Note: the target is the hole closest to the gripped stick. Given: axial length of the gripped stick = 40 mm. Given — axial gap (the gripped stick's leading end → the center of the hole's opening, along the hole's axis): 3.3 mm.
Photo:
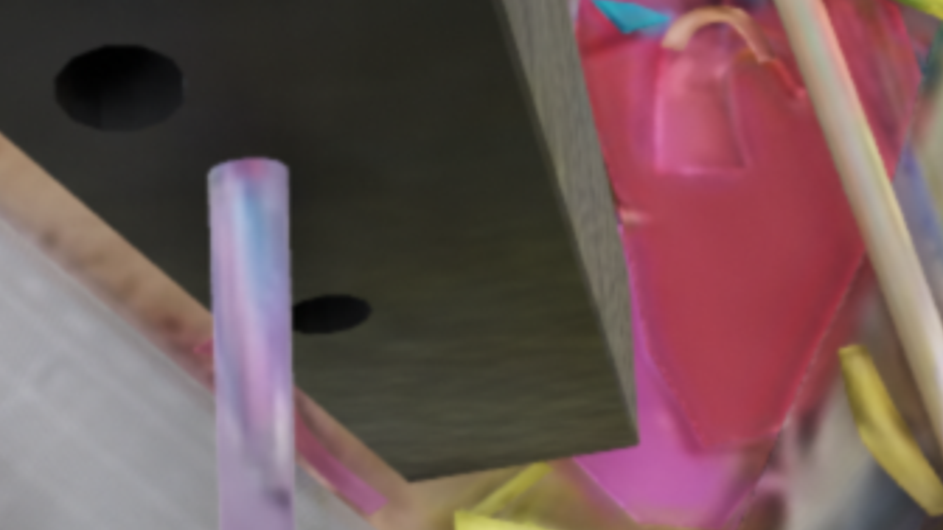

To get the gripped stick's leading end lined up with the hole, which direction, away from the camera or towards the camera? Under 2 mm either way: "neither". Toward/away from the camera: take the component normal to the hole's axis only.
towards
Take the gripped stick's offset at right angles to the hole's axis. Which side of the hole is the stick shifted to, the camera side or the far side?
The far side, 5 mm.
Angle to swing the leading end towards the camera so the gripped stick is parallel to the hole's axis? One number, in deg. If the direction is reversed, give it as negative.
-11
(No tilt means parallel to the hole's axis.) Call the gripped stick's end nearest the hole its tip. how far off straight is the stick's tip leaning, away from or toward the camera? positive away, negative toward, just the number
-11°
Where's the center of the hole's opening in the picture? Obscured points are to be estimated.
[120, 91]
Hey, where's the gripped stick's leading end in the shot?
[247, 170]
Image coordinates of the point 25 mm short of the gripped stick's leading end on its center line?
[257, 514]
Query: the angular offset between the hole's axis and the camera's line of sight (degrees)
56°
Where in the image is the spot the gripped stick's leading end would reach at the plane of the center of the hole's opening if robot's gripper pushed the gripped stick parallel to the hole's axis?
[245, 127]
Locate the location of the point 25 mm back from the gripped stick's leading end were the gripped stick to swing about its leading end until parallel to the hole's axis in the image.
[263, 503]
